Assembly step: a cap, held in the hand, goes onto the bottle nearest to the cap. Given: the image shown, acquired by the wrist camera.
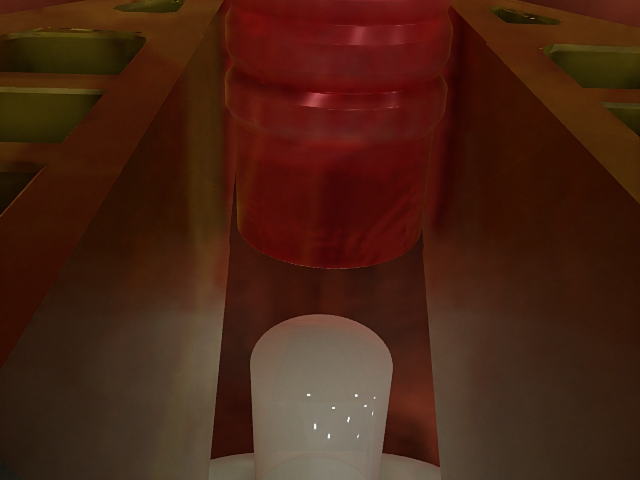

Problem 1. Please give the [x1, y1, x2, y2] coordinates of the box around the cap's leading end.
[237, 189, 419, 273]
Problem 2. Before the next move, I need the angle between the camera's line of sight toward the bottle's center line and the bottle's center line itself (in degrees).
44
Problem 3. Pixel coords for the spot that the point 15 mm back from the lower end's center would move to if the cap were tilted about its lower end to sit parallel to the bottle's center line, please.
[334, 103]
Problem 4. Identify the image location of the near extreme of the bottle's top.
[318, 418]
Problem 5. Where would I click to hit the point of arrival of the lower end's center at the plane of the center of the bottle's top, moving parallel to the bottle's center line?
[323, 351]
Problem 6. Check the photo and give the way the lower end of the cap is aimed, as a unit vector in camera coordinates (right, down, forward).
[-0.04, 0.88, 0.47]
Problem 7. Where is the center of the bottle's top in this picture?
[321, 360]
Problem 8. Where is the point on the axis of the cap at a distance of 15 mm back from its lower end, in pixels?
[335, 96]
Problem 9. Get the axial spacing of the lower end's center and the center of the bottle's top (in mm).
20
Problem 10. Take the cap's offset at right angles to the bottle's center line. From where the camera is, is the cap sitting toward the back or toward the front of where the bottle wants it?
back
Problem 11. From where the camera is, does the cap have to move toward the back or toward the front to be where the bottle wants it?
front
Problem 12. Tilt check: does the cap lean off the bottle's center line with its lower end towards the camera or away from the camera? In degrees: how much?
7 degrees towards
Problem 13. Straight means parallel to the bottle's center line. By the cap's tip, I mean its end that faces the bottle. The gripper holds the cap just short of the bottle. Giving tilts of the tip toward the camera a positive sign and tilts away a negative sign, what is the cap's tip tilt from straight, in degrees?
+7°
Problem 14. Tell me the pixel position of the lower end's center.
[328, 226]
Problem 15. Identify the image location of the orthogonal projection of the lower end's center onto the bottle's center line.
[327, 234]
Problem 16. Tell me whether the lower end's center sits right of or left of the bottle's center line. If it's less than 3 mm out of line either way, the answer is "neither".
neither
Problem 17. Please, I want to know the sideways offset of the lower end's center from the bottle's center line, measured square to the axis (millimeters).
2
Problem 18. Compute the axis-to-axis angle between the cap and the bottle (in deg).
7
